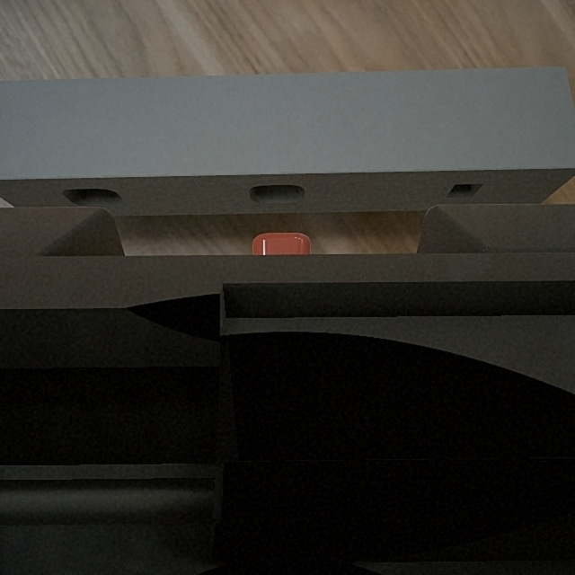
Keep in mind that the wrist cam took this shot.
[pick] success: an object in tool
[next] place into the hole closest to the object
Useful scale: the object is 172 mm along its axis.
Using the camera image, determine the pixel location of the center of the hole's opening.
[277, 194]

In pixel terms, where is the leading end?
[281, 235]

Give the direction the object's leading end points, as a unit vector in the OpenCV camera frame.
[-0.01, -0.96, 0.26]

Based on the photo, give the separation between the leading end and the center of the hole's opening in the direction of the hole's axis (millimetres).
21.8

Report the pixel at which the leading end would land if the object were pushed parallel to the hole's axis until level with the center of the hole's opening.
[281, 179]

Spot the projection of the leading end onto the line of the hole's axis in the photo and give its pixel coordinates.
[277, 246]

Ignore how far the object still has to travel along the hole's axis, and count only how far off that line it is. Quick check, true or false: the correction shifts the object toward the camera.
False

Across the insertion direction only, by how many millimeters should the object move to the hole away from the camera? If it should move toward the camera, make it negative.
+11.2 mm

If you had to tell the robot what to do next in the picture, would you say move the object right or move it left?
I'd say move it left.

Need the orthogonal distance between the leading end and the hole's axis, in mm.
11.3
